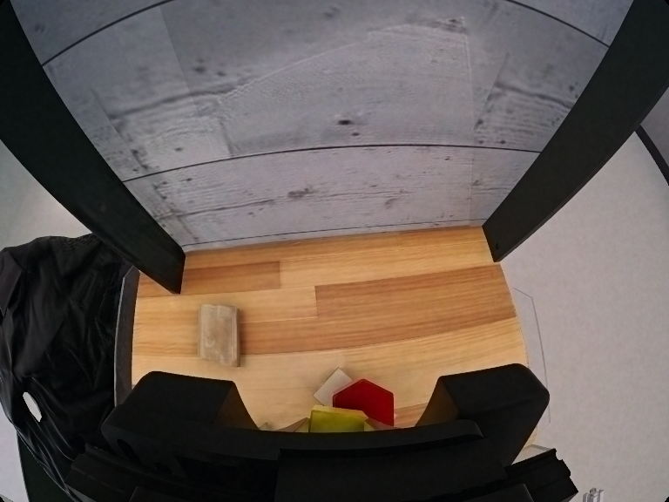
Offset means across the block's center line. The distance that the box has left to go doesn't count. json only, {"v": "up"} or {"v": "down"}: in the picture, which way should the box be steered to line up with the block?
{"v": "up"}

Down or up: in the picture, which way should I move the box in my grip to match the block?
up

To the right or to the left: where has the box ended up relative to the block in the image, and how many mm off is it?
To the left, 17.1 mm
